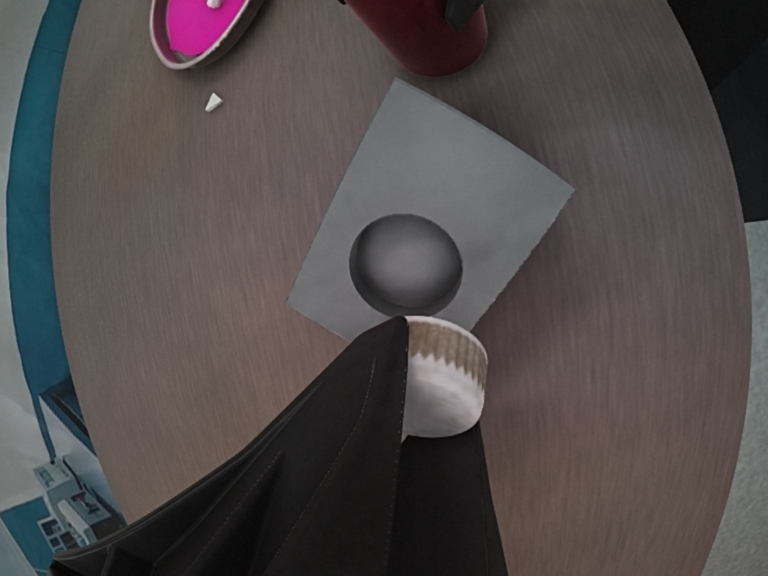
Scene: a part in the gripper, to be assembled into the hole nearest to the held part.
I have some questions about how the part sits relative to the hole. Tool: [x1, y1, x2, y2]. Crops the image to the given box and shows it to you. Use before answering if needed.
[320, 150, 610, 440]
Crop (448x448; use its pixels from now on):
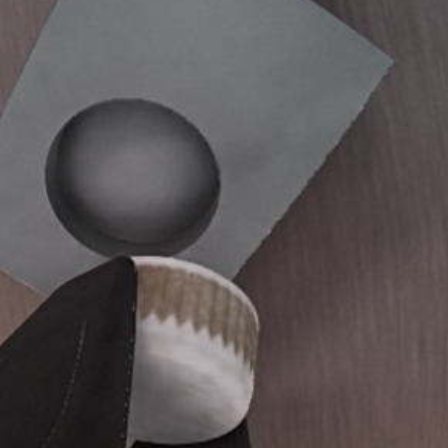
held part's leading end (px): [163, 320]
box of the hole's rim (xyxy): [44, 98, 220, 262]
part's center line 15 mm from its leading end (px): [145, 403]
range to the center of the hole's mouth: 11.2 cm
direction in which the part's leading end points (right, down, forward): [0.23, -0.67, 0.70]
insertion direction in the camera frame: [0.21, -0.43, 0.88]
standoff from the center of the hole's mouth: 31.1 mm
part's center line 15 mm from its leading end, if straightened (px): [149, 385]

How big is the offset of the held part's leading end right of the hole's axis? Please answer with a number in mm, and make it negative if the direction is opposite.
+12.2

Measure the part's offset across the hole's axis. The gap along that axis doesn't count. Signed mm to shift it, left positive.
12.2 mm

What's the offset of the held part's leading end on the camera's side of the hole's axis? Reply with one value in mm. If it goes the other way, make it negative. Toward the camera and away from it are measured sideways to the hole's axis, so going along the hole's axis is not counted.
-6.7

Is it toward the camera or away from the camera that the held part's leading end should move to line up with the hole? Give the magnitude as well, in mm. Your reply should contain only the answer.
toward, 6.7 mm

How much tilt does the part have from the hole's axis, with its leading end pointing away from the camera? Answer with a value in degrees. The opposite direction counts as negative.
-17
